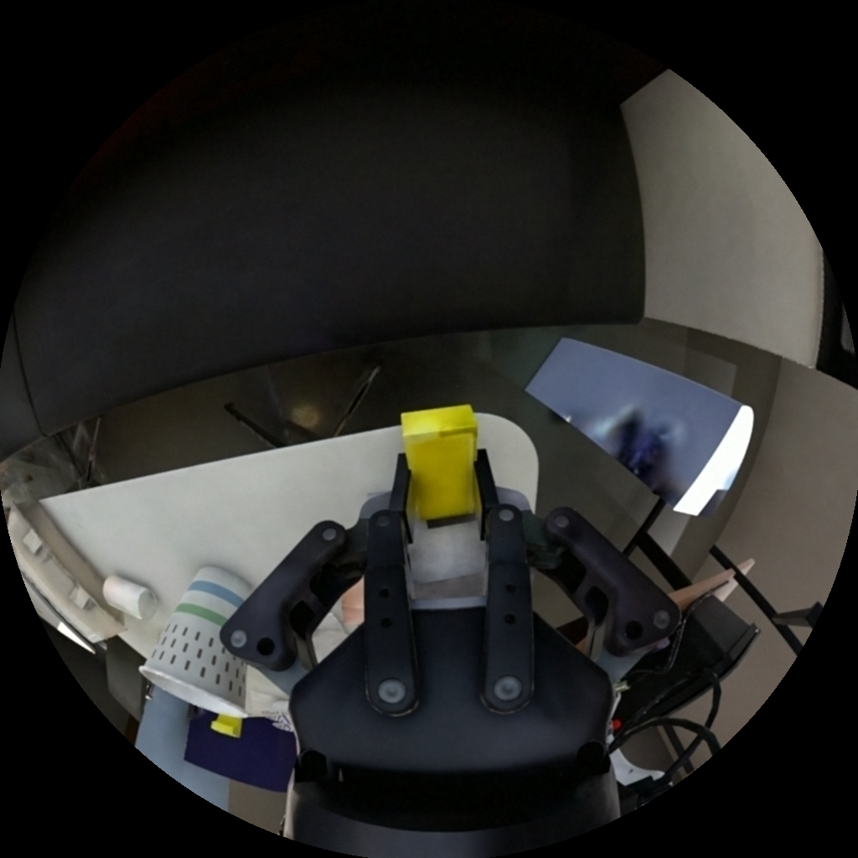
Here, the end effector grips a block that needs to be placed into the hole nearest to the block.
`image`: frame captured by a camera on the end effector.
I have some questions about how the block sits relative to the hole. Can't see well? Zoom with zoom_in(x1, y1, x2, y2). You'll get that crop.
zoom_in(320, 360, 550, 590)
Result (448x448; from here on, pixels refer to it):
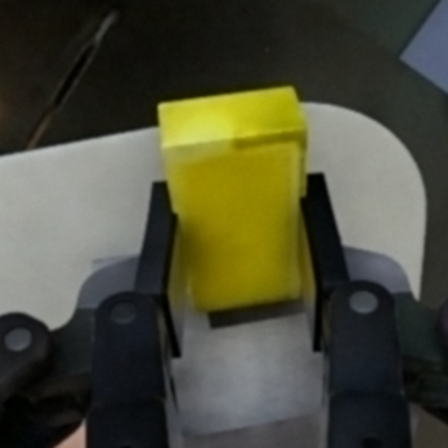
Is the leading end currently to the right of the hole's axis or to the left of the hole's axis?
Left
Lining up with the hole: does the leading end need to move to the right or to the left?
Right
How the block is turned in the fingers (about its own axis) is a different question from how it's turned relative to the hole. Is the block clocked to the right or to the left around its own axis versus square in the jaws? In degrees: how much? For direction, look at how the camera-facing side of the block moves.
6° right
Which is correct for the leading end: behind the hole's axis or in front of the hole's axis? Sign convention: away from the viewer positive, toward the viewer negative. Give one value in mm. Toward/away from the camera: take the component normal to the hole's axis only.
1.4
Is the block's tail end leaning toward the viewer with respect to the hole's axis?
Yes
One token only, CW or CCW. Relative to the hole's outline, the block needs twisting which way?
CCW
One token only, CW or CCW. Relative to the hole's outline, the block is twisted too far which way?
CW
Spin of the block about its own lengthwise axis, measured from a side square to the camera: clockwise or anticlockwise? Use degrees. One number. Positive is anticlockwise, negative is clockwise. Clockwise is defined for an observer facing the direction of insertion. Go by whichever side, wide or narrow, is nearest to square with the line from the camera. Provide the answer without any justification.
5
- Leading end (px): (243, 285)
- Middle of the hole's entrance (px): (264, 297)
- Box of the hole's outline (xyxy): [201, 268, 330, 329]
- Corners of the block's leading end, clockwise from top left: (188, 271), (290, 257), (300, 298), (193, 314)
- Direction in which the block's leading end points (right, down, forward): [0.08, 0.76, 0.64]
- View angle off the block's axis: 35°
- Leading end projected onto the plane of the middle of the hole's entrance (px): (244, 295)
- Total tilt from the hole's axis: 15°
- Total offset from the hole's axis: 5.7 mm
